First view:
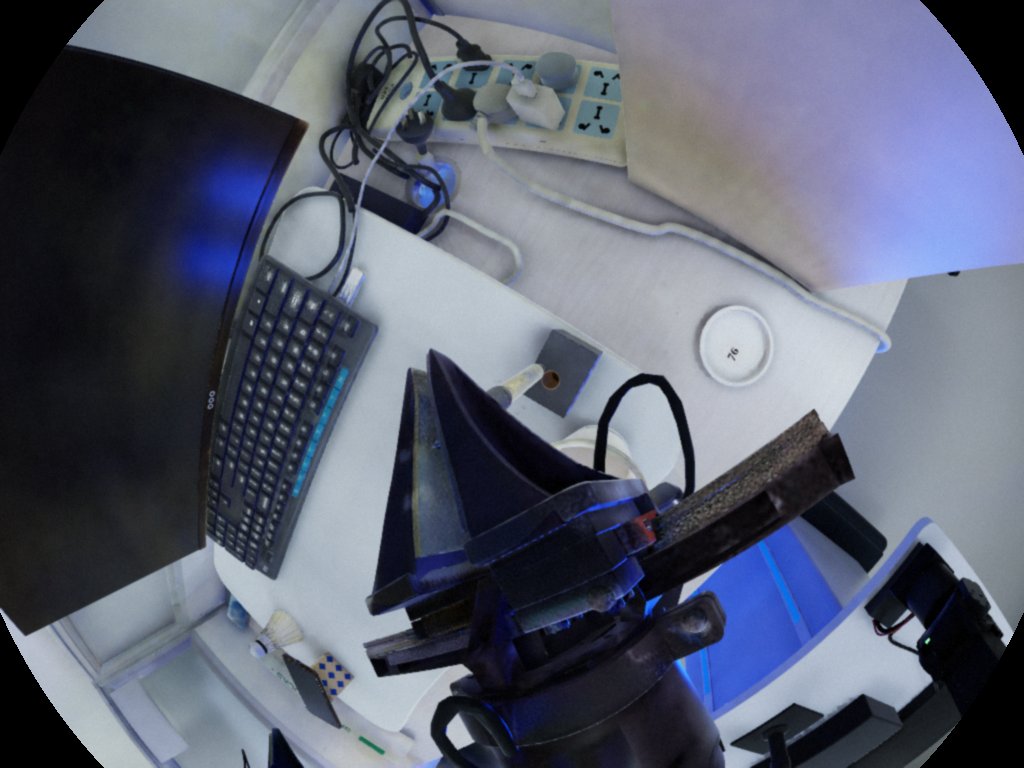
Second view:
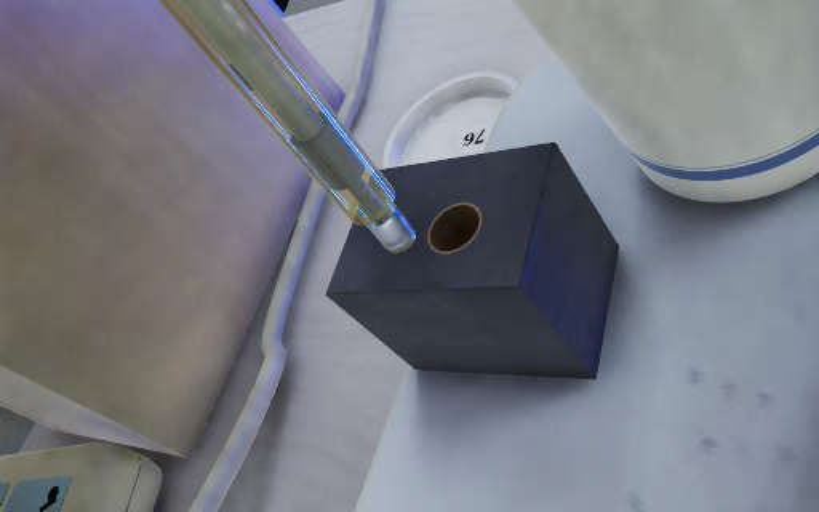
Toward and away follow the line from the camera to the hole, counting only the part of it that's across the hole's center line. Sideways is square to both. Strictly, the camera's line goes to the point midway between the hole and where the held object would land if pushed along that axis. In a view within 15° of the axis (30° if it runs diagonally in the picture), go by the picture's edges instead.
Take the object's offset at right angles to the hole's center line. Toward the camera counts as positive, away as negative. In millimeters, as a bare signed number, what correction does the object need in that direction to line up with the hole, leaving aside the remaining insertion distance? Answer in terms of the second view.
-2

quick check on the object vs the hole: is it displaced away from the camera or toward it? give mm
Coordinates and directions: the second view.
toward the camera, 2 mm

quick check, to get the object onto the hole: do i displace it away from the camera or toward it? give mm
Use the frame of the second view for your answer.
away from the camera, 2 mm

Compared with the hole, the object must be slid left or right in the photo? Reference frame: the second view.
Right

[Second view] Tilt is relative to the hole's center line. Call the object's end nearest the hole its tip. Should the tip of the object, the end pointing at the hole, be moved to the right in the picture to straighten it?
Yes

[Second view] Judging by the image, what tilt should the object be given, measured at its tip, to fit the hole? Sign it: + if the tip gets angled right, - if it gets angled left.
3.4°

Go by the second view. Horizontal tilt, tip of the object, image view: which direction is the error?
Left
